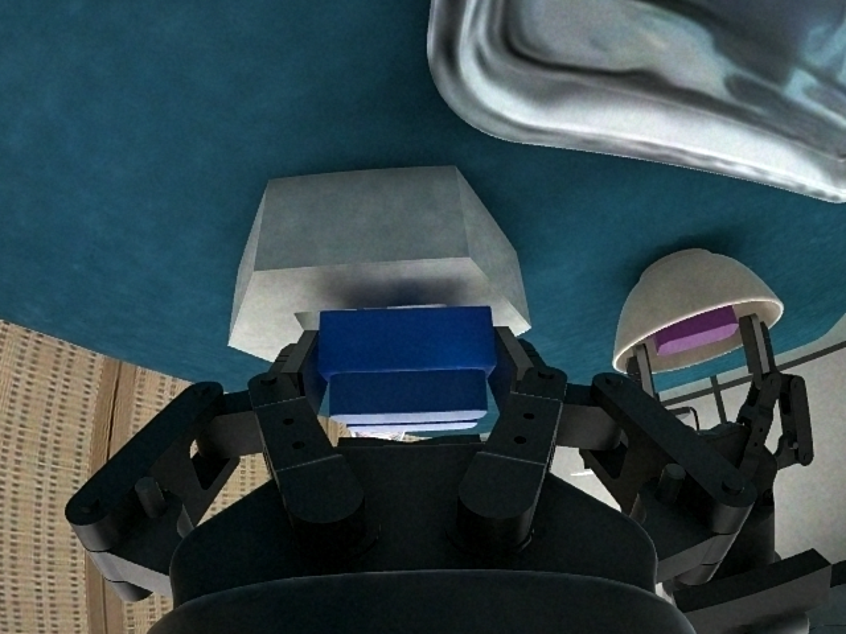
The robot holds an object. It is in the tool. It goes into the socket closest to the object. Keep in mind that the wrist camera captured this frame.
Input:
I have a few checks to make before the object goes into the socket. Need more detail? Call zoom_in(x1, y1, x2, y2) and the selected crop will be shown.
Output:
zoom_in(200, 20, 630, 450)
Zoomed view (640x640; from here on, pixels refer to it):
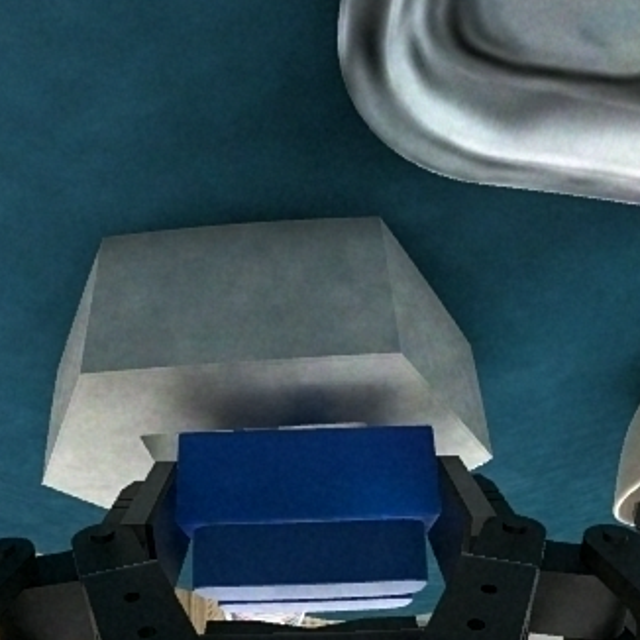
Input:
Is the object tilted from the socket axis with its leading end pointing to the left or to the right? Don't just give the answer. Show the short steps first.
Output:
Leading end at (308, 468)
30 mm back along its center line: (311, 575)
If it were straight, that would be at (314, 574)
The difference has a component of 3.3 px to the left
At about 3.8 px/mm, that's 3.3 / 3.8 = 0.9 mm
Its tail end leans asin(0.9 / 30) = 2° that way, so its leading end points to the right
So: right
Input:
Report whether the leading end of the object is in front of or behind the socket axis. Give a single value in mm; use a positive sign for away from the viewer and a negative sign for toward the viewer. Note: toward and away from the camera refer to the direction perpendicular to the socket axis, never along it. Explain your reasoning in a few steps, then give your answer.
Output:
Leading end at (308, 468), socket at (261, 473)
Gap along the axis ≈ 9.4 mm
Pushed straight in, it lands at (306, 438)
Its miss has a component of 33.6 px toward the viewer
Scale that way ≈ 1.35 px/mm
Offset = 33.6 / 1.35 = 24.9 mm
So: -24.9
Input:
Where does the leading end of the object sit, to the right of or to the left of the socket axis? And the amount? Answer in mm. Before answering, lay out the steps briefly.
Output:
Leading end at (308, 468), socket at (261, 473)
Gap along the axis ≈ 9.4 mm
Pushed straight in, it lands at (306, 438)
Its miss has a component of 45.8 px to the right
Scale that way ≈ 3.32 px/mm
Offset = 45.8 / 3.32 = 13.8 mm
So: 13.8 mm right
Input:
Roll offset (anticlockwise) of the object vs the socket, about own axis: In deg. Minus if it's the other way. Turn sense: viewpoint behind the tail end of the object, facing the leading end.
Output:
0
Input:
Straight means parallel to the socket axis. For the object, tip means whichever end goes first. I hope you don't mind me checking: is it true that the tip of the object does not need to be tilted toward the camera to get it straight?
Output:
Yes
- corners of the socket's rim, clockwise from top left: (138, 435), (366, 421), (356, 502), (185, 512)
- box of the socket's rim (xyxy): [138, 421, 366, 512]
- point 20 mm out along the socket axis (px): (263, 533)
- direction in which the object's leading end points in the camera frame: [-0.04, -0.93, 0.36]
